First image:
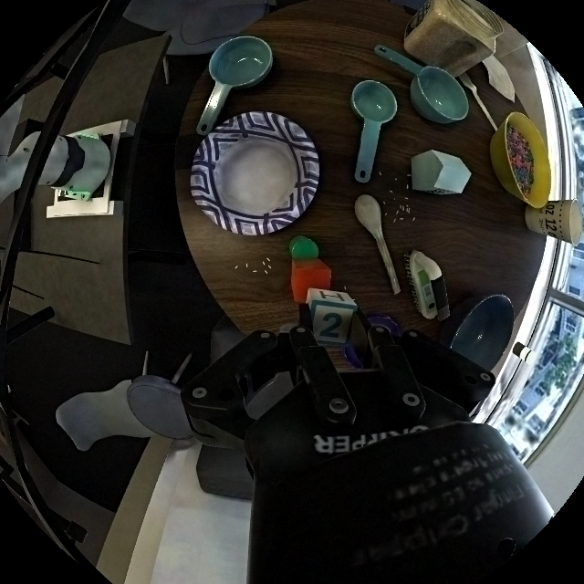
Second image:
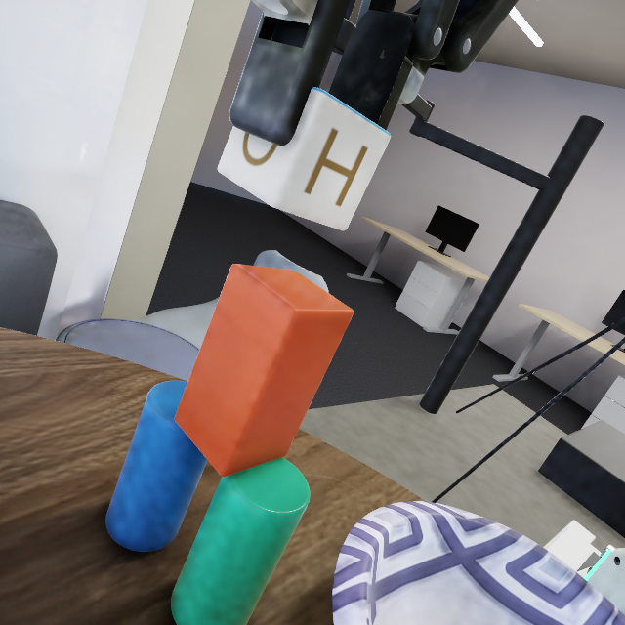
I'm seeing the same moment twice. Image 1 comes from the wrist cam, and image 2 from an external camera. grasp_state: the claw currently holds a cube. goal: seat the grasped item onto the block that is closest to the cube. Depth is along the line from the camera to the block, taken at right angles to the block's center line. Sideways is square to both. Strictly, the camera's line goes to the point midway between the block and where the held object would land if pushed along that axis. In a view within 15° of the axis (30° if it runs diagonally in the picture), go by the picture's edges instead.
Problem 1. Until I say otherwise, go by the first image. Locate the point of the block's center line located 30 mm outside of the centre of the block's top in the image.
(318,297)
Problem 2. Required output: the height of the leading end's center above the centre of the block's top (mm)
21.8
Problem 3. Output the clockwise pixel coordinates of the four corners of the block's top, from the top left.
(296,268), (331,269), (328,303), (294,302)
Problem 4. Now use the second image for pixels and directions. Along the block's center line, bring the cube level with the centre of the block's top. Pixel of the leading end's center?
(255,267)
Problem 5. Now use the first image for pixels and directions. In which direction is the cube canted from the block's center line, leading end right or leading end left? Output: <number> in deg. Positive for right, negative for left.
1.5
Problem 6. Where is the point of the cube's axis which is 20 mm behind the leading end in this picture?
(328,318)
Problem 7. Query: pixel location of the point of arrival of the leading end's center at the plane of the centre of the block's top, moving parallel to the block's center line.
(319,299)
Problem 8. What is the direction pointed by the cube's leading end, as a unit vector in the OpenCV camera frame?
[-0.02, -0.28, 0.96]
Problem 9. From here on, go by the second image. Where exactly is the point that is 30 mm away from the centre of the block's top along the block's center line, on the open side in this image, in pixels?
(334,194)
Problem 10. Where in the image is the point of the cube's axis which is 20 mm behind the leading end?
(309,137)
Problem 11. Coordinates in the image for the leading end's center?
(281,202)
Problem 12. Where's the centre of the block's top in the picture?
(295,286)
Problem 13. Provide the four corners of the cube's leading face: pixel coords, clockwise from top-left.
(214,170), (288,197), (346,233), (271,207)
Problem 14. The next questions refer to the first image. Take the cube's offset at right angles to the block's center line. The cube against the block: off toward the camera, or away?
away
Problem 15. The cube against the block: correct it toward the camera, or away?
toward the camera
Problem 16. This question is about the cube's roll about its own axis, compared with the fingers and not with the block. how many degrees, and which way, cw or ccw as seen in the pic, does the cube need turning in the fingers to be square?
6.3° ccw
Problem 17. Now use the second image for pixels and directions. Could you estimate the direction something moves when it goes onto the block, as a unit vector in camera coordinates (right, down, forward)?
[-0.39, 0.87, 0.30]
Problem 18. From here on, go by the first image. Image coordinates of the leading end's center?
(324,308)
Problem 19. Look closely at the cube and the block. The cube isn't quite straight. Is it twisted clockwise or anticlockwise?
clockwise
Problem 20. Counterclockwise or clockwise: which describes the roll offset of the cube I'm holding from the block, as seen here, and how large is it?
Clockwise, 5.6°.
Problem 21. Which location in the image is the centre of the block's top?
(313,286)
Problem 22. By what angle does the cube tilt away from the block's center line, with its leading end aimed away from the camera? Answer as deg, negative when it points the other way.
1.7
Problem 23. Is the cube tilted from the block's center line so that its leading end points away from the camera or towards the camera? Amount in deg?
1.7° away
